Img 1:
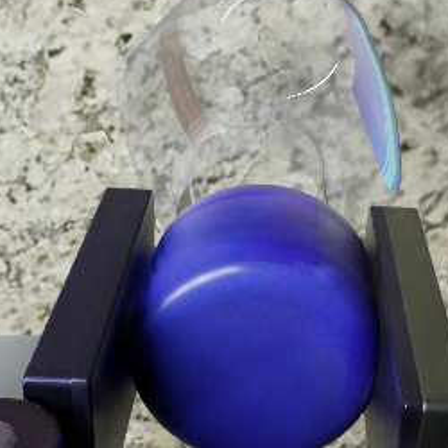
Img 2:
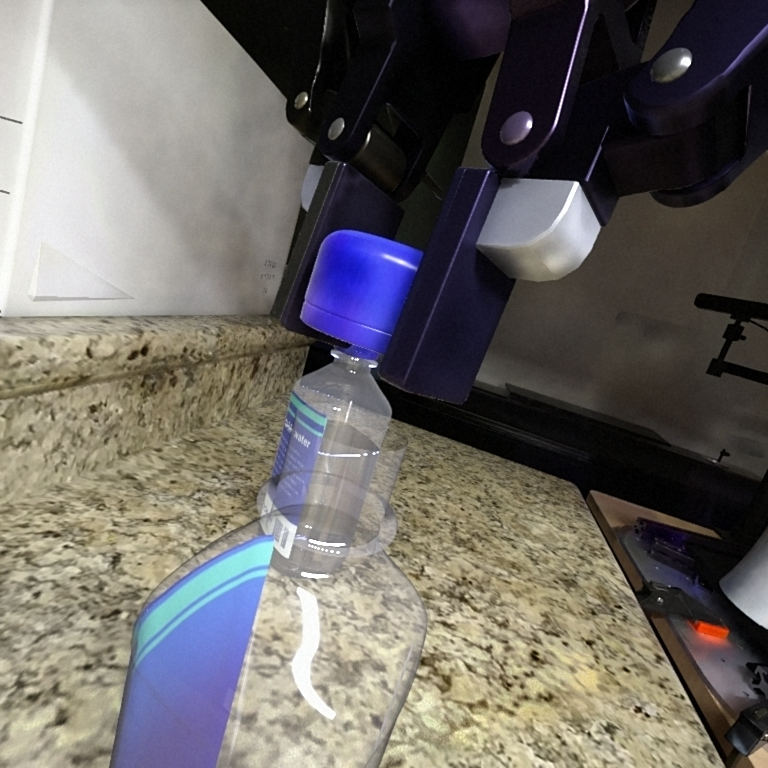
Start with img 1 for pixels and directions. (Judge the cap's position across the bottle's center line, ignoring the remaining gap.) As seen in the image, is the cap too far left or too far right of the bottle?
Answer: Too far right
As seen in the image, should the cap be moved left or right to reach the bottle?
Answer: Left
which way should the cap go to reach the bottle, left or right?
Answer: left
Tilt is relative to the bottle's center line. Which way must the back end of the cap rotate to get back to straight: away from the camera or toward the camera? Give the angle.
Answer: Toward the camera, 2°
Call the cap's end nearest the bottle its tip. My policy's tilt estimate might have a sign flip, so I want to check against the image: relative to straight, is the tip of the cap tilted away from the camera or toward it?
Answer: The tip is tilted toward the camera.
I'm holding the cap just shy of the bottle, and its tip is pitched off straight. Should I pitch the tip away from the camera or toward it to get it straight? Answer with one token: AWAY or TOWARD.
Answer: AWAY
